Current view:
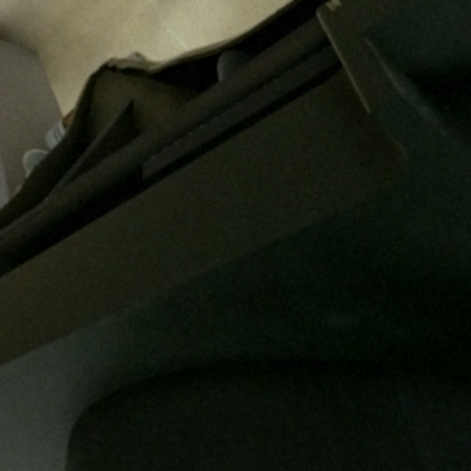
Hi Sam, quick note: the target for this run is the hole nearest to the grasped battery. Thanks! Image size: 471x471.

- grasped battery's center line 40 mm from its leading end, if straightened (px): [114, 50]
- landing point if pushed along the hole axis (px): [50, 156]
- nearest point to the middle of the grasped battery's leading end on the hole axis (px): [52, 157]
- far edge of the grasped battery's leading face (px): [60, 139]
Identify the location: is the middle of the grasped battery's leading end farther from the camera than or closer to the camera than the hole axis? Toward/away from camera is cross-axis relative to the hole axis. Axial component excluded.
farther
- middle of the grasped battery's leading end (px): [56, 146]
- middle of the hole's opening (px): [46, 168]
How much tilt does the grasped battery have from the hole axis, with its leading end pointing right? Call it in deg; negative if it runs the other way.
-14
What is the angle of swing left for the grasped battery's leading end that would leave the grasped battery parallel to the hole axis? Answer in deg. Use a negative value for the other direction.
-14
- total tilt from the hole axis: 14°
